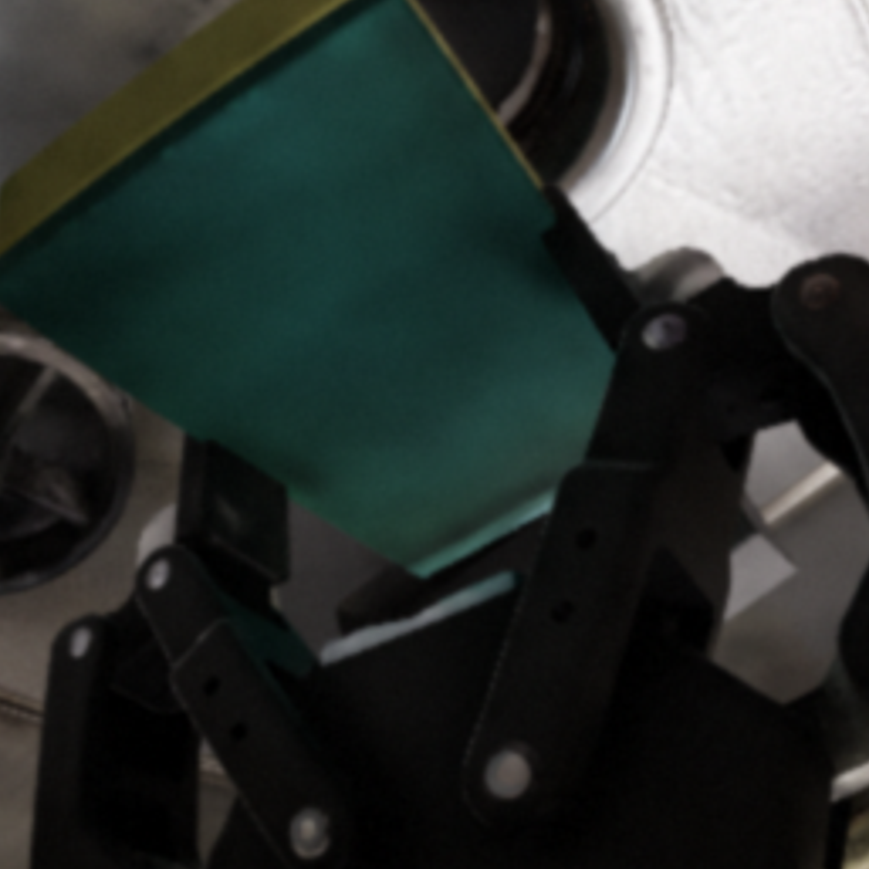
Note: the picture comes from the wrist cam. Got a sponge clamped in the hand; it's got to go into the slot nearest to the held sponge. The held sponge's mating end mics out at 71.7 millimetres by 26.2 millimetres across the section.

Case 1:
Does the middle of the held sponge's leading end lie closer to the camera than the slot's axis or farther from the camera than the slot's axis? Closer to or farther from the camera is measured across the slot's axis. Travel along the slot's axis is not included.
Closer

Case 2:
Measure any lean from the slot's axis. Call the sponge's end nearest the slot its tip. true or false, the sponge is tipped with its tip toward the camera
false

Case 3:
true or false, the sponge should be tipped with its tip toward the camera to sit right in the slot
true

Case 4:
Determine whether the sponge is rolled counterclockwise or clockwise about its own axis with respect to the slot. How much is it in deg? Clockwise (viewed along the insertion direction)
4 degrees clockwise

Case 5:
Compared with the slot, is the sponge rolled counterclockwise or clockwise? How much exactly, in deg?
4 degrees clockwise

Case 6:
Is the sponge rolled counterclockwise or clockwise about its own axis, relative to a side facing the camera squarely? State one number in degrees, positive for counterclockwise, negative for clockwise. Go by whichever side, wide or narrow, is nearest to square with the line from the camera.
-19

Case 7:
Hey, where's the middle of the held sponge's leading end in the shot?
[537, 464]

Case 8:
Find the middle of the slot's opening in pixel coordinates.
[454, 573]

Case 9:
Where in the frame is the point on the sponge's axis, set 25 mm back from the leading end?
[489, 418]

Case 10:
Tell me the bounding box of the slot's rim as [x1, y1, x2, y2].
[333, 446, 597, 693]

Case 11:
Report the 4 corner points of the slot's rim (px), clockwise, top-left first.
[333, 605], [553, 446], [597, 532], [358, 693]

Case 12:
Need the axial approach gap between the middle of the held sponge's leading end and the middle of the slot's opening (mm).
6.4

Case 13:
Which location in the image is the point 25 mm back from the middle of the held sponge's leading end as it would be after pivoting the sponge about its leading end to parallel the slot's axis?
[476, 419]

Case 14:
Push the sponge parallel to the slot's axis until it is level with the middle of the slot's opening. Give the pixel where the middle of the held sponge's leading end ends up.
[551, 474]

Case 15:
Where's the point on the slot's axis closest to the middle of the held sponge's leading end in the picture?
[438, 565]
